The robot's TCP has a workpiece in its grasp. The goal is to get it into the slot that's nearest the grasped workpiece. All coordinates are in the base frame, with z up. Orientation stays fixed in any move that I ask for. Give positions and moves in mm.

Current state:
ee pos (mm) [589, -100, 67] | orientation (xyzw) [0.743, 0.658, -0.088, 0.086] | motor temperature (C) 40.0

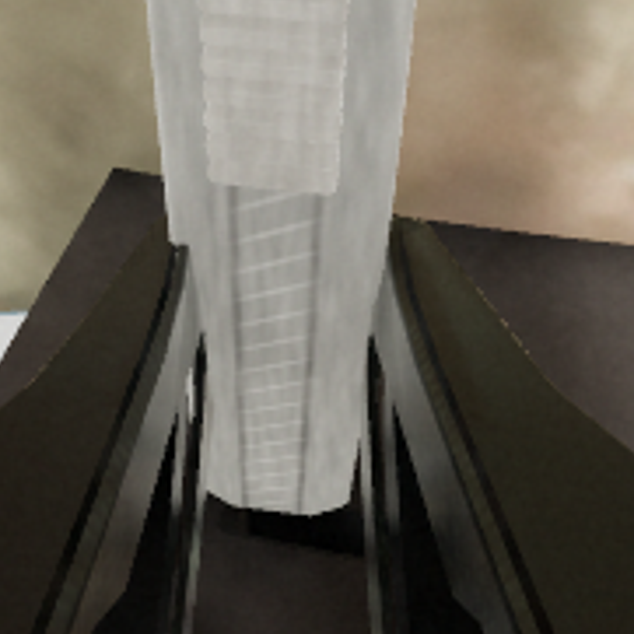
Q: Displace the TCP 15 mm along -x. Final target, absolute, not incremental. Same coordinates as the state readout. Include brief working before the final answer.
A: Now at [589, -100, 67]
Move by [-15, 0, 0]
x: 589 - 15 = 574
y: -100 + 0 = -100
z: 67 + 0 = 67
Answer: [574, -100, 67]
